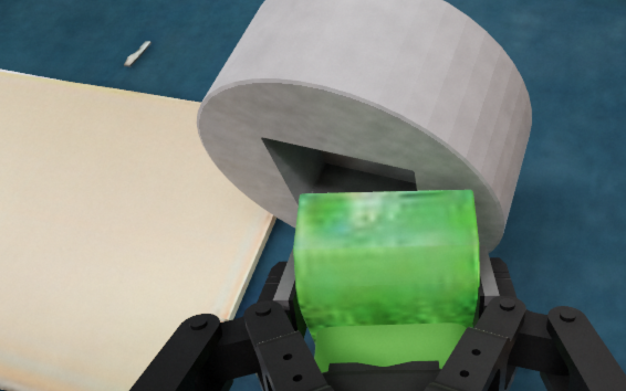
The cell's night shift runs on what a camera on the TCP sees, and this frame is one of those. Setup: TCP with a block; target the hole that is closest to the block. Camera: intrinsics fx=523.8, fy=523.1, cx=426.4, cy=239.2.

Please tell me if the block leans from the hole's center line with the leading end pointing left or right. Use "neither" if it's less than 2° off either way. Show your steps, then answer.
Leading end at (390, 236)
50 mm back along its center line: (390, 353)
If it were straight, that would be at (347, 353)
The difference has a component of 38.2 px right
At about 2.75 px/mm, that's 38.2 / 2.75 = 13.9 mm
Its tail end leans asin(13.9 / 50) = 16° that way, so its leading end points left
So: Left
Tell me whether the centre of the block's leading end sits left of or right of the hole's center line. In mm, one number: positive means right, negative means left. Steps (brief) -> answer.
Leading end at (390, 236), hole at (350, 195)
Gap along the axis ≈ 15.6 mm
Pushed straight in, it lands at (402, 204)
Its miss has a component of 52.0 px right
Scale that way ≈ 2.36 px/mm
Offset = 52.0 / 2.36 = 22.0 mm
So: +22.0
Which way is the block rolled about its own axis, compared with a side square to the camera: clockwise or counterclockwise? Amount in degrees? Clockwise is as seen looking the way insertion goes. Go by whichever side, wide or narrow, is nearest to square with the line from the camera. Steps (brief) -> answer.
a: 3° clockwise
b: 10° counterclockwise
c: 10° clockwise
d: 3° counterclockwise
Across its leading end, its midline runs from (313, 238) to (467, 234)
Square to the camera, that would run from (312, 236) to (466, 236)
So it's rolled about 3° counterclockwise
So: d
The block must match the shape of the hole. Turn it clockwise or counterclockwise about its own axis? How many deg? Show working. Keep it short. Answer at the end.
Across its leading end, its midline runs from (313, 238) to (467, 234)
Matched to the hole, that would run from (314, 241) to (467, 232)
So it's rolled about 3° clockwise
So: 3° counterclockwise
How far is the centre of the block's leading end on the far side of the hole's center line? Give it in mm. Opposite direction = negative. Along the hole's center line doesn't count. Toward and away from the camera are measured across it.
-10.0
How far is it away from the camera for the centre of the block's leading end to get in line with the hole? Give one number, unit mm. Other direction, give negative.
+10.0
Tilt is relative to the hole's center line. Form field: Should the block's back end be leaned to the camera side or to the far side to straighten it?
The back end should be leaned 13° to the far side.
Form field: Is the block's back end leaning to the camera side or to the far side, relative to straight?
The back end leans 13° to the camera side.
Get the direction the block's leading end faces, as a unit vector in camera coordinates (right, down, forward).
[-0.04, -0.84, 0.55]
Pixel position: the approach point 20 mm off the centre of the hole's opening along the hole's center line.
(333, 235)
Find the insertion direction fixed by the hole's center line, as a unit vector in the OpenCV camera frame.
[0.29, -0.86, 0.41]
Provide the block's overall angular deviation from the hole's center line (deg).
21
